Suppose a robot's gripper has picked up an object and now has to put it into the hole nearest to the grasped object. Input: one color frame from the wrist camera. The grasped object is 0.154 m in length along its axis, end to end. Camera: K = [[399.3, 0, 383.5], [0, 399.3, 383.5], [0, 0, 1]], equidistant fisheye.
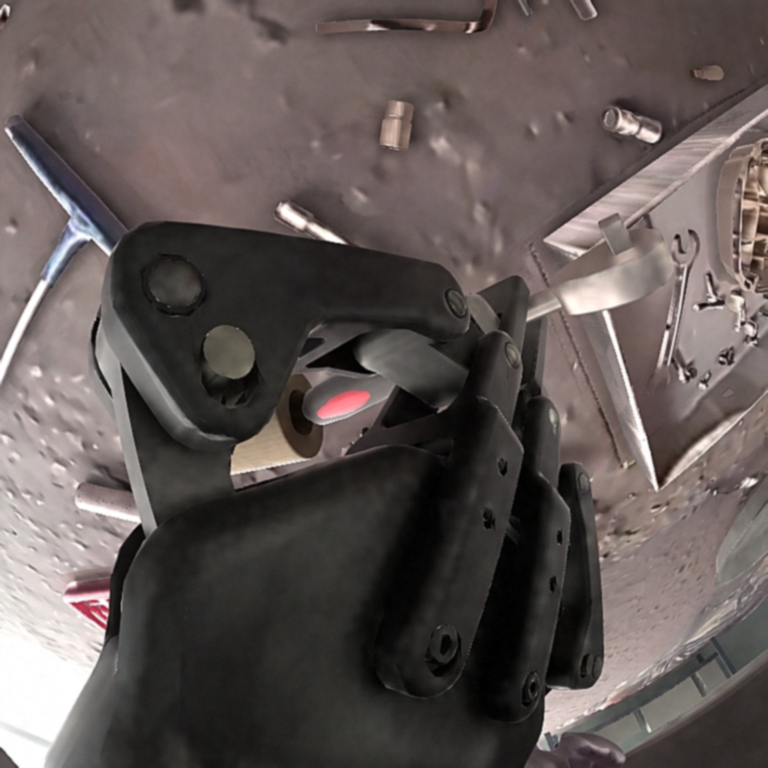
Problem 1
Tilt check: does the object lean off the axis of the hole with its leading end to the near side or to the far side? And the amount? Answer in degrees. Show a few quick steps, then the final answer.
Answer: If it were straight, the object would be seen about 64° from end-on
It's seen about 37° from end-on
Its rear end leans 64 - 37 = 27° to the near side, so its leading end points to the far side
=> Far side, 27°
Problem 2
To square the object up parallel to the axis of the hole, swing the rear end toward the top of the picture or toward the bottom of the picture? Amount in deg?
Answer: Down, 6°
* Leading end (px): (310, 410)
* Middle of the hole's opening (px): (301, 412)
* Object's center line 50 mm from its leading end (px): (385, 375)
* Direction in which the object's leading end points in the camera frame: [-0.68, 0.30, 0.66]
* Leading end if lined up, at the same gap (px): (310, 409)
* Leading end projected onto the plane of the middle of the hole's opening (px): (301, 412)
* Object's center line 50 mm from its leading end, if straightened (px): (414, 382)
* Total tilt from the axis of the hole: 27°
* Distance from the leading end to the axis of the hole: 0.1 mm
